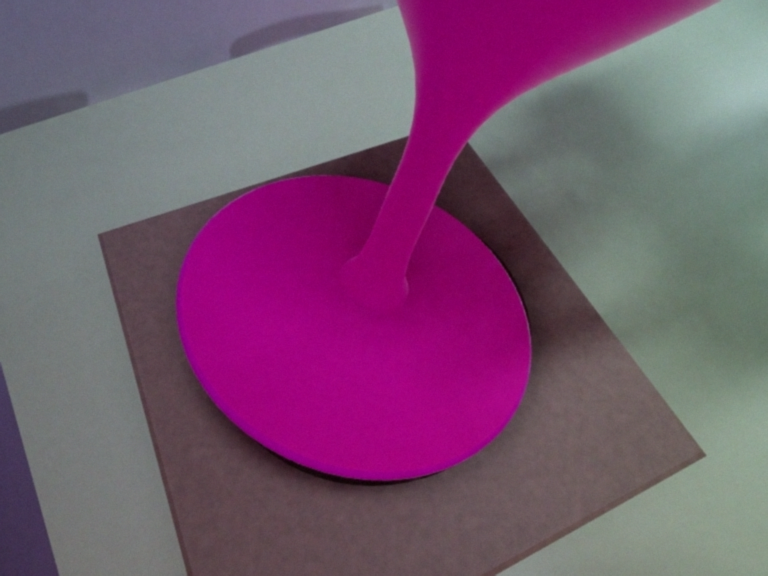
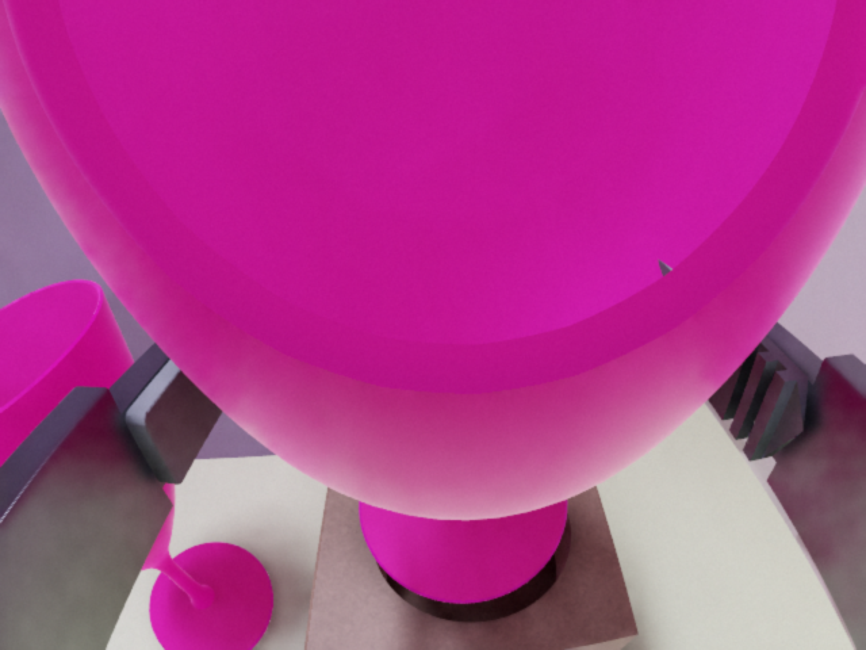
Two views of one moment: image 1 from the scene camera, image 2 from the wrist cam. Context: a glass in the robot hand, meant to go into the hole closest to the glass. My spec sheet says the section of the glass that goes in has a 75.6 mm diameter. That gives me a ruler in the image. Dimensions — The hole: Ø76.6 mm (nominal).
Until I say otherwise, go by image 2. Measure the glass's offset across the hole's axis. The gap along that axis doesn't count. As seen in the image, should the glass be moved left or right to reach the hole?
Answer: Right
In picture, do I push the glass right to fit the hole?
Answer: Yes
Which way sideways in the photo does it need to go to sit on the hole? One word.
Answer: right
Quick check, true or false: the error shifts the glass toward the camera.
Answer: False
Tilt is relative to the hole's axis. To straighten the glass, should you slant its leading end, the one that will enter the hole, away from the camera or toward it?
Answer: toward
